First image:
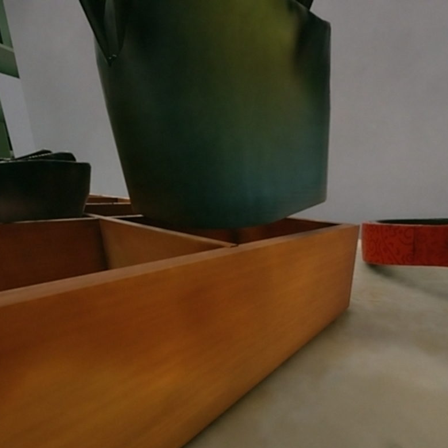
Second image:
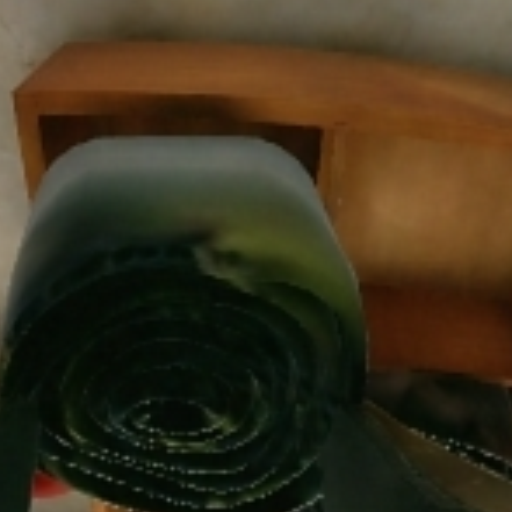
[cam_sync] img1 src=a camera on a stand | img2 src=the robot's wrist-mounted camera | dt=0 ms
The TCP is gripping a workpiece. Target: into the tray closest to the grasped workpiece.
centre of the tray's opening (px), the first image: (233, 221)
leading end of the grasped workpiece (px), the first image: (234, 202)
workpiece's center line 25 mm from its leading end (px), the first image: (228, 145)
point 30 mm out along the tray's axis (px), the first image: (232, 155)
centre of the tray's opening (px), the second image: (184, 243)
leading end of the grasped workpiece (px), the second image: (176, 261)
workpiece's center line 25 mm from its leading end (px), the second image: (175, 316)
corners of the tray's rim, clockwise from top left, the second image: (36, 114), (336, 128), (305, 356), (71, 333)
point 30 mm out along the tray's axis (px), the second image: (166, 307)
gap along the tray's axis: 9 mm
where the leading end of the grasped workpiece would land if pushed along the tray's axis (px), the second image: (181, 244)
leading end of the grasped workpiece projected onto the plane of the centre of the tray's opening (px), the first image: (234, 221)
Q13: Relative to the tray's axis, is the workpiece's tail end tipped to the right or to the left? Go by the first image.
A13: left
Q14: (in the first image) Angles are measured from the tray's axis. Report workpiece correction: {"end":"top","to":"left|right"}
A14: {"end":"top","to":"right"}
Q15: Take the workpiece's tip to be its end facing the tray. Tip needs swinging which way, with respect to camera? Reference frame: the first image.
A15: Toward the camera.
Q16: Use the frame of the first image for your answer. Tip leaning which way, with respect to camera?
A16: Away from the camera.
